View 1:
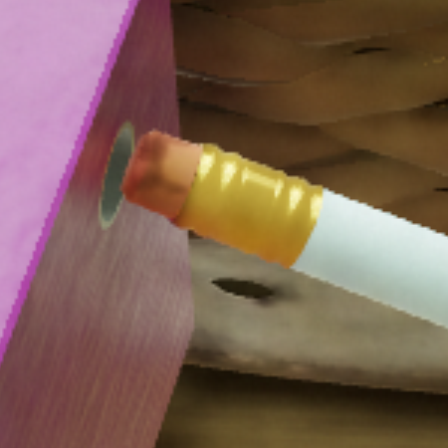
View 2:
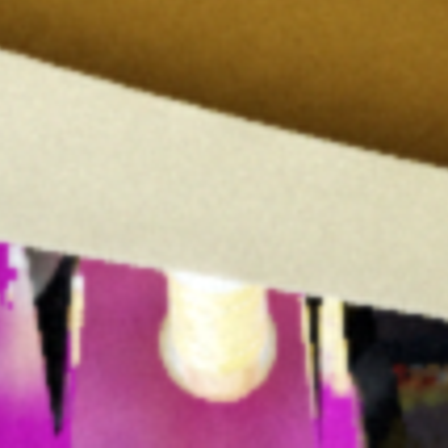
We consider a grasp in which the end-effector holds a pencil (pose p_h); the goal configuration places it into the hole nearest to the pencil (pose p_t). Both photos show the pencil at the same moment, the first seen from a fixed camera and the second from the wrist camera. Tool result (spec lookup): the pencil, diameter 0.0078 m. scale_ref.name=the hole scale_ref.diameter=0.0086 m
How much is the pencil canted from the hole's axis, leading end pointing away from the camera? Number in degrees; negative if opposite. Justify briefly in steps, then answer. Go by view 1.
If it were straight, the pencil would be seen about 78° from end-on
It's seen about 97° from end-on
Its rear end leans 97 - 78 = 19° away from the camera, so its leading end points towards the camera
Answer: -19

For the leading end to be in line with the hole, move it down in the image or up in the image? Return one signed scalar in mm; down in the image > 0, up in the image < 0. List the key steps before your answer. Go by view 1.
Leading end at x=132, y=162, hole at x=116, y=175
Gap along the axis ≈ 1.7 mm
Pushed straight in, it lands at x=113, y=158
Its miss has a component of 15.7 px up in the image
Scale that way ≈ 11.36 px/mm
Offset = 15.7 / 11.36 = 1.4 mm
Answer: 1.4

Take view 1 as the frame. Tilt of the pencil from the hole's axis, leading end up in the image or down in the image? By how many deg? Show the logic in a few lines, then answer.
Leading end at x=132, y=162
20 mm back along its center line: x=345, y=243
If it were straight, that would be at x=365, y=209
The difference has a component of 38.4 px down in the image
At about 11.85 px/mm, that's 38.4 / 11.85 = 3.2 mm
Its rear end leans asin(3.2 / 20) = 9° that way, so its leading end points up in the image
Answer: Up, 9 deg

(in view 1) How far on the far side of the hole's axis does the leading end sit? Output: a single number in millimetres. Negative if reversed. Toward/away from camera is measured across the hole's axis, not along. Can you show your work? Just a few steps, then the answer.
View 1: leading end at x=132, y=162, hole at x=116, y=175
View 2: leading end at x=221, y=373, hole at x=218, y=341
Let g be the gap along the axis, d the offset away from view 1's camera, and s the offset downward in view 1
s ≈ -1.4 mm
In view 1 it looks 1.1 mm out along the axis: 0.97 g + 0.22 d = 1.1
In view 2 it looks -2.6 mm out along the axis: 0.24 g + 0.82 d + 0.52 s = -2.6
Solving: g = 1.8 mm, d = -2.8 mm
Answer: -2.8
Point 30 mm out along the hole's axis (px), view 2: x=220, y=238
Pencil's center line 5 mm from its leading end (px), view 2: x=219, y=337
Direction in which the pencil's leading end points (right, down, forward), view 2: [0.05, 0.76, 0.65]
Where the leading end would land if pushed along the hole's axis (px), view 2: x=221, y=377

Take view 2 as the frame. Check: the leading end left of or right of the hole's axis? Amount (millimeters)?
Right, 0.2 mm

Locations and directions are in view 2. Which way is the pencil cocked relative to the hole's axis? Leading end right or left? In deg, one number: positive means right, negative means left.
2
